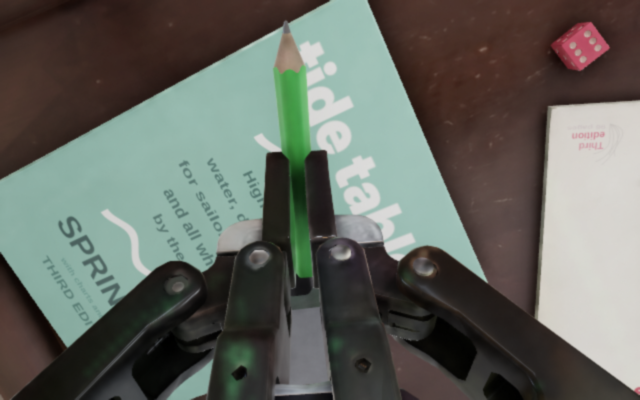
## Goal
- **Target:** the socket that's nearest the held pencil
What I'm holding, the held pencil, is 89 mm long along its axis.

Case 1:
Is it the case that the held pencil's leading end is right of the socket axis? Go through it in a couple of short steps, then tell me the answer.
Leading end at (306, 270), socket at (299, 283)
Gap along the axis ≈ 4.4 mm
Pushed straight in, it lands at (307, 278)
Its miss has a component of 9.5 px right
Scale that way ≈ 2.72 px/mm
Offset = 9.5 / 2.72 = 3.5 mm
Final answer: yes
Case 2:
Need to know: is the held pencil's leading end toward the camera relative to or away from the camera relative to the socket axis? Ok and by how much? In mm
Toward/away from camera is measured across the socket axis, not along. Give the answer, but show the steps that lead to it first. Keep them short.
Leading end at (306, 270), socket at (299, 283)
Gap along the axis ≈ 4.4 mm
Pushed straight in, it lands at (307, 278)
Its miss has a component of 3.5 px away from the camera
Scale that way ≈ 2.0 px/mm
Offset = 3.5 / 2.0 = 1.8 mm
Final answer: away, 1.8 mm
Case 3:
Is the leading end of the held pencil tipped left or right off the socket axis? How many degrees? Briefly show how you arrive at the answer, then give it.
Leading end at (306, 270)
50 mm back along its center line: (296, 152)
If it were straight, that would be at (282, 155)
The difference has a component of 13.8 px right
At about 3.31 px/mm, that's 13.8 / 3.31 = 4.2 mm
Its tail end leans asin(4.2 / 50) = 5° that way, so its leading end points left
Final answer: left, 5°
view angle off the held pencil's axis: 45°
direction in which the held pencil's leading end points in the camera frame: [0.04, 0.80, 0.60]
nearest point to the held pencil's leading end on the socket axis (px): (297, 275)
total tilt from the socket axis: 5°
